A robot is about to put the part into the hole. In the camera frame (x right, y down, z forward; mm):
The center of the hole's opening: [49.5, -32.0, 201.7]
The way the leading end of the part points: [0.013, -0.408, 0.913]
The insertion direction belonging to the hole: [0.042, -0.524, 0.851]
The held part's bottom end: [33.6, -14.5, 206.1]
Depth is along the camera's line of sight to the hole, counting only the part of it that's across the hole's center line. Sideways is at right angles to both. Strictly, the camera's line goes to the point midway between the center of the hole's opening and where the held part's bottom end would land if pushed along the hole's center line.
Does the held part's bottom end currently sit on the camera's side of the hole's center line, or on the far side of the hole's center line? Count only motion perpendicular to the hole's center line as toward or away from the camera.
far side
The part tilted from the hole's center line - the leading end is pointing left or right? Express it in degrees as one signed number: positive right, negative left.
-4
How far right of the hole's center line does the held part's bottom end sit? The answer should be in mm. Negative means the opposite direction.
-20.8
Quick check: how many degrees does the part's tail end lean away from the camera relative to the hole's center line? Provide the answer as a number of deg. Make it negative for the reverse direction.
-6
